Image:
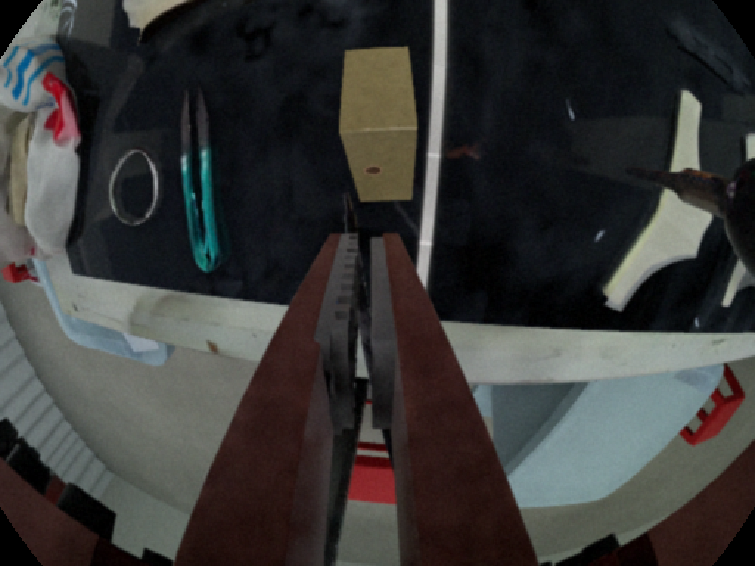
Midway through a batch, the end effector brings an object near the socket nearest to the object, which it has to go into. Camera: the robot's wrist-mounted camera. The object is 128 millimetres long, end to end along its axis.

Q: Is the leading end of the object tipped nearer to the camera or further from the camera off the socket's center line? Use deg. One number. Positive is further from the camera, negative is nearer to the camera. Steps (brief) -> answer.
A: If it were straight, the object would be seen about 64° from end-on
It's seen about 45° from end-on
Its back end leans 64 - 45 = 19° nearer to the camera, so its leading end points further from the camera
Answer: 19
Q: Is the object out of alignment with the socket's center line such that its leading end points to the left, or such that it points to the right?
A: Left
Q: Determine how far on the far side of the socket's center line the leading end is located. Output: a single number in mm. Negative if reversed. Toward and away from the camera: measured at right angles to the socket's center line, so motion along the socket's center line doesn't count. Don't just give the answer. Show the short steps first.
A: Leading end at [346, 193], socket at [373, 170]
Gap along the axis ≈ 5.4 mm
Pushed straight in, it lands at [346, 179]
Its miss has a component of 9.5 px further from the camera
Scale that way ≈ 1.47 px/mm
Offset = 9.5 / 1.47 = 6.5 mm
Answer: 6.5
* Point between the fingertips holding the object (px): [364, 270]
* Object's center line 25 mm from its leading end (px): [356, 255]
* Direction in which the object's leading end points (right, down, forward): [-0.18, -0.87, 0.46]
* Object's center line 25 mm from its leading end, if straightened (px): [345, 267]
